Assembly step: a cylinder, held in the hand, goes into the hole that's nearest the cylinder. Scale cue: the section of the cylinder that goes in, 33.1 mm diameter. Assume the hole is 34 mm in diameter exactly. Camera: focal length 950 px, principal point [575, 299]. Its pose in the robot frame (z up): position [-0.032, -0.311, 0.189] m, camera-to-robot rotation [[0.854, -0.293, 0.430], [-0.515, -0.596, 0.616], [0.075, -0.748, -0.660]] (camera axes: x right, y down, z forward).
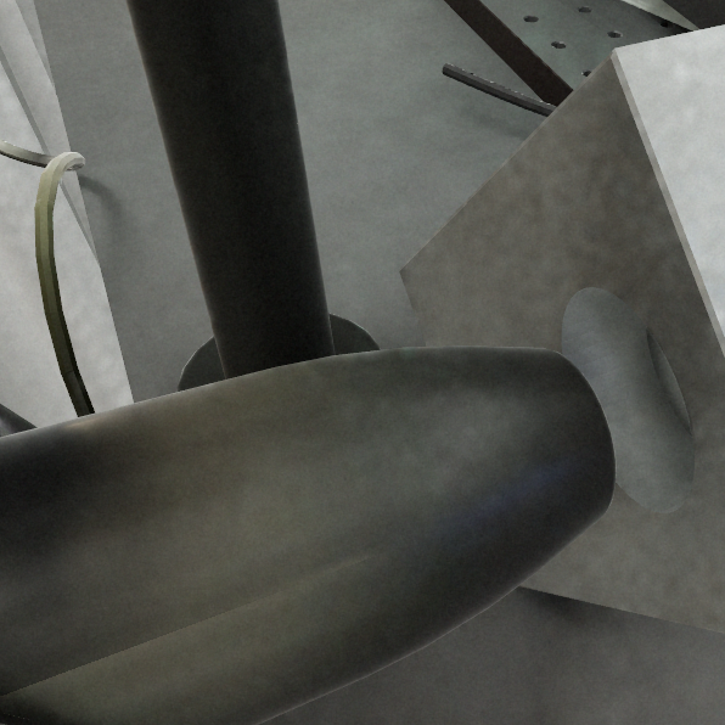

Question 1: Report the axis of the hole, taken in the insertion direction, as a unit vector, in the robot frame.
[1.00, 0.00, 0.00]
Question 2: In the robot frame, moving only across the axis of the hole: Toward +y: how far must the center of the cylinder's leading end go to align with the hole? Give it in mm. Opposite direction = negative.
0
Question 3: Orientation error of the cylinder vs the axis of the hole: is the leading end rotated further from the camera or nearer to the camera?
further
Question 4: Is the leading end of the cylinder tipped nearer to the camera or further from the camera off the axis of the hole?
further
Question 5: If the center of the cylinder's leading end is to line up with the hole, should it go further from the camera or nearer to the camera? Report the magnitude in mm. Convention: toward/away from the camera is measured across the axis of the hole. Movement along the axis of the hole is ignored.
1 mm nearer
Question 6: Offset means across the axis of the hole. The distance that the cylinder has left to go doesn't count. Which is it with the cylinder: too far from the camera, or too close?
Too far from the camera, 1 mm.
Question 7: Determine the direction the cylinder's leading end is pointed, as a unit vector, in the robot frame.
[1.00, -0.01, -0.08]
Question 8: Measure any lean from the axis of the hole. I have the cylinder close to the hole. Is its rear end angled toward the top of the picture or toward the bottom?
Top
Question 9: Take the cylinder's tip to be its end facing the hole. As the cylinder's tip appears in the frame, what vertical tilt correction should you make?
Tip tilted up
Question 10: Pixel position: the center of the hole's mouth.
[621, 400]
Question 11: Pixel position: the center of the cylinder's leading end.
[572, 431]
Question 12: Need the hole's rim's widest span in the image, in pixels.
240
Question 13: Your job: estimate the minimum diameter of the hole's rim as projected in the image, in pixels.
104
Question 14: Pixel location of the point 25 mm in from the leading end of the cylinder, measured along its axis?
[407, 488]
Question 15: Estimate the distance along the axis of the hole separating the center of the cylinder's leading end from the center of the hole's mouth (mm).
8
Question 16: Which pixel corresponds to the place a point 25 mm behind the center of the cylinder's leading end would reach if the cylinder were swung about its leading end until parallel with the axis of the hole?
[408, 499]
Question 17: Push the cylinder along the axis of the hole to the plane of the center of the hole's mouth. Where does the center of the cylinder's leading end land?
[621, 411]
